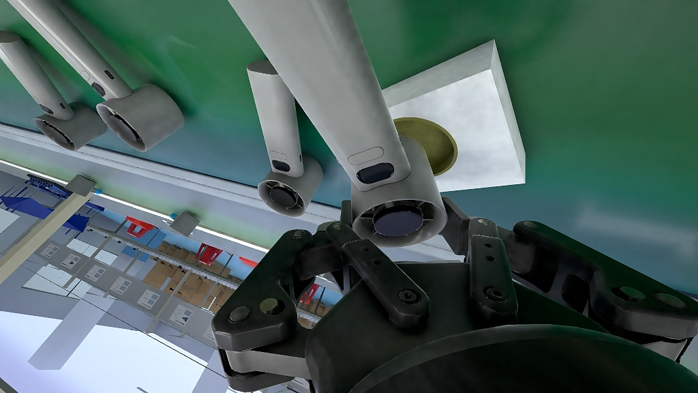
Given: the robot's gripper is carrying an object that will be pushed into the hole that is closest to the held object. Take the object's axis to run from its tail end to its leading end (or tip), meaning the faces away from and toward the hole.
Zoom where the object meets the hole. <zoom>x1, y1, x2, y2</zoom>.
<zoom>310, 90, 490, 270</zoom>
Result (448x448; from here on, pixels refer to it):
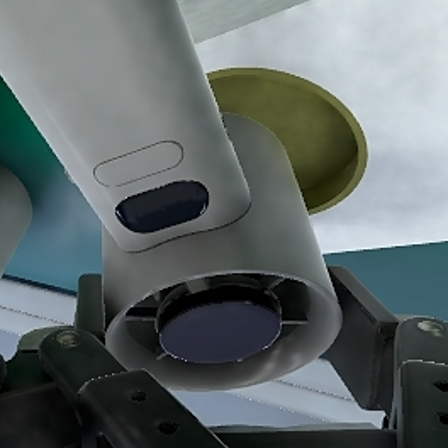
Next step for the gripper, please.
Tilt the object's tail end 21° to the left and 7° further from the camera, pivoting on its leading end. Move the object 14 mm to the right and 4 mm nearer to the camera. Then push it straight in.
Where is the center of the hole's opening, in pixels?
(255, 152)
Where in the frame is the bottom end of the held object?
(193, 183)
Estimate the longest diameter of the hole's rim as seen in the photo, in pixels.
197 px
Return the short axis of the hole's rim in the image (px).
137 px
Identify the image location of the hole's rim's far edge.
(233, 208)
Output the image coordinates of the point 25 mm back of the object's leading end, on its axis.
(205, 248)
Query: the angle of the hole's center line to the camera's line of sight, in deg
47°
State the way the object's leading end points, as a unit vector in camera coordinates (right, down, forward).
[-0.03, -0.79, 0.61]
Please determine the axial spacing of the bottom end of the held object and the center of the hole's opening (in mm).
15 mm
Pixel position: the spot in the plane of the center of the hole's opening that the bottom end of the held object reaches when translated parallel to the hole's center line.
(206, 147)
